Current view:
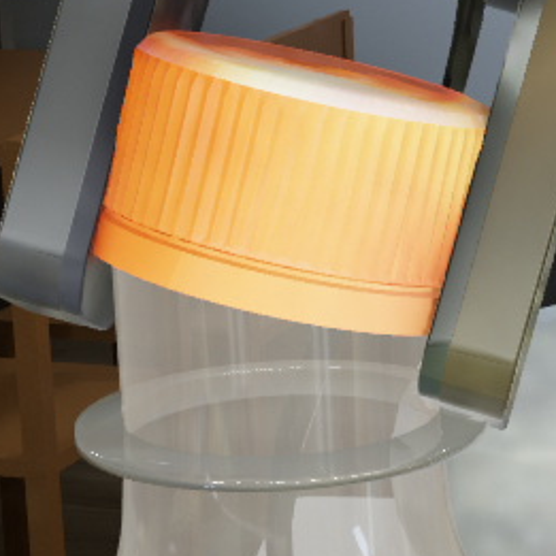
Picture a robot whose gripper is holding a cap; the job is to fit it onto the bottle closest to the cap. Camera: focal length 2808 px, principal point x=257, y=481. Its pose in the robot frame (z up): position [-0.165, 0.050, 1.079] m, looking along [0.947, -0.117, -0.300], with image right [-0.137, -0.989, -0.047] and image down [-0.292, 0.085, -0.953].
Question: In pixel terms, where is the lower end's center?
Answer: x=273, y=282
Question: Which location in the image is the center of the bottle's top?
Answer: x=281, y=409
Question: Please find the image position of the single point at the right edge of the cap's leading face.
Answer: x=457, y=321
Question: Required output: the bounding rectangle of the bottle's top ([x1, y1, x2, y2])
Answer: [74, 354, 489, 471]
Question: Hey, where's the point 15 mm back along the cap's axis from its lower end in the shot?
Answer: x=315, y=93
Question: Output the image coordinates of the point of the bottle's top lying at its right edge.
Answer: x=490, y=399
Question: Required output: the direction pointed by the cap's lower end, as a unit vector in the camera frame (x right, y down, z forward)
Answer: [-0.21, 0.95, 0.24]
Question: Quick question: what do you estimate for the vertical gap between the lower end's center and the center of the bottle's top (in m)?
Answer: 0.0104 m
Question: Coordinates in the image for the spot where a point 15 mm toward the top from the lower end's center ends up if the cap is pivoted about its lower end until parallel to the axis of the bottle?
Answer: x=264, y=91
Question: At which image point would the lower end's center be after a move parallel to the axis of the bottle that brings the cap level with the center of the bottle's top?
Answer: x=279, y=410
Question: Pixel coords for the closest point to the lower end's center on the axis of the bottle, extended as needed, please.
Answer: x=275, y=281
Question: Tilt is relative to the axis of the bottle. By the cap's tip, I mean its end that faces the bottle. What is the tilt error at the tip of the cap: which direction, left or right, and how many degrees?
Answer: Left, 15°
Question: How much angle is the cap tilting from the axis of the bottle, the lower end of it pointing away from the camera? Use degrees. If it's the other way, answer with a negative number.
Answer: -4
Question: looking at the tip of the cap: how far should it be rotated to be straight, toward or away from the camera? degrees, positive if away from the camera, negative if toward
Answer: +4°
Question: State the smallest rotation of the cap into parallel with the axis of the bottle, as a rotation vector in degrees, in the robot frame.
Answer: [-15, -1, 0]
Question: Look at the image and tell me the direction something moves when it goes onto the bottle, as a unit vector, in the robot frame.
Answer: [0.00, 0.00, -1.00]
